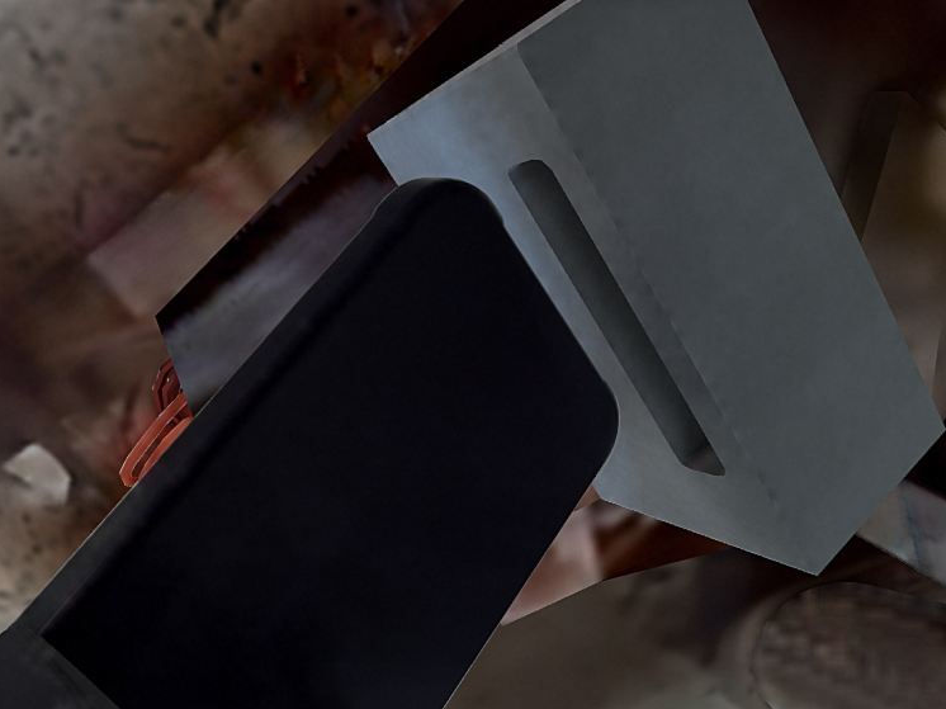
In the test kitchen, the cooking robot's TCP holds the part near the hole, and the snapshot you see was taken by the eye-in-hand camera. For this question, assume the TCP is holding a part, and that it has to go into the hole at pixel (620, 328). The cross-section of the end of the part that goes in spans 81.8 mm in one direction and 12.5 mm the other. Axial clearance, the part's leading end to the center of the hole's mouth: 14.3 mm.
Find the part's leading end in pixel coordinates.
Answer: [543, 300]

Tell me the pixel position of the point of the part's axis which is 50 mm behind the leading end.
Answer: [400, 490]

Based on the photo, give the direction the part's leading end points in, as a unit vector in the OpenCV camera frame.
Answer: [0.57, -0.75, 0.33]

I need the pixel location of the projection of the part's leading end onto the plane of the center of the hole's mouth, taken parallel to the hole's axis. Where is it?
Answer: [590, 262]

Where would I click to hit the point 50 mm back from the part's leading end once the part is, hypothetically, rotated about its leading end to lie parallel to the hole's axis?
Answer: [359, 452]

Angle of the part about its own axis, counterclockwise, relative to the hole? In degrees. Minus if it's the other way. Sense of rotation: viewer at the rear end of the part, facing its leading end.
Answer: -16

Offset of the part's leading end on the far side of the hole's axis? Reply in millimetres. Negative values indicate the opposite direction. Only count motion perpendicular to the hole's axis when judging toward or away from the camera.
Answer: -9.4

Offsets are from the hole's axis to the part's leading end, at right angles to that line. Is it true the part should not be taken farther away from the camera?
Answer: No

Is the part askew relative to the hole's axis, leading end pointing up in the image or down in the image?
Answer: up

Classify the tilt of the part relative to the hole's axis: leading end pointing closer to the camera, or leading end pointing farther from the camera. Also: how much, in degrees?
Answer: farther, 1 degree

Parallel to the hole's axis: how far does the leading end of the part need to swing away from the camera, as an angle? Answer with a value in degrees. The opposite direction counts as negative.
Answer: -1

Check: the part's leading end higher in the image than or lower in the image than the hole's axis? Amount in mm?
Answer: higher, 15.6 mm
